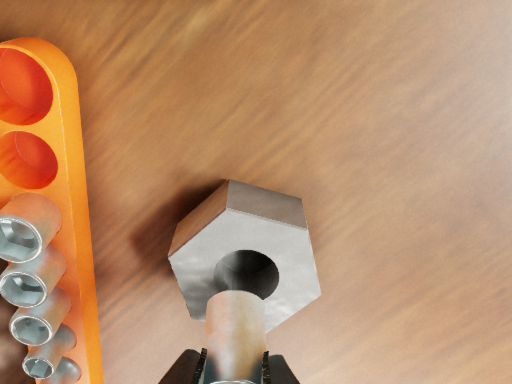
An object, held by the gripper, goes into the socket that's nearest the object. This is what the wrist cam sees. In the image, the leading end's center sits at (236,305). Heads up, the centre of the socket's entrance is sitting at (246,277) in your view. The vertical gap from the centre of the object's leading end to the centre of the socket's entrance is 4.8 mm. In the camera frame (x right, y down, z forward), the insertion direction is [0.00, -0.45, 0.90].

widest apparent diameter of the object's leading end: 58 px
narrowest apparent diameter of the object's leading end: 31 px
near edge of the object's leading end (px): (236,288)
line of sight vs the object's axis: 58.5°
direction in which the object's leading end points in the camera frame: [0.01, -0.70, 0.71]
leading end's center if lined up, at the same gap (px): (245,290)
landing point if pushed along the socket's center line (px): (236,291)
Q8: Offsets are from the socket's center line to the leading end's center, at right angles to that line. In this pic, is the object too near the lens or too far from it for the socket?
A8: Too far
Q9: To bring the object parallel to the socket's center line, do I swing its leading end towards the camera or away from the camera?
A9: away
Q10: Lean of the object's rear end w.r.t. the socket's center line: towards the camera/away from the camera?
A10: away
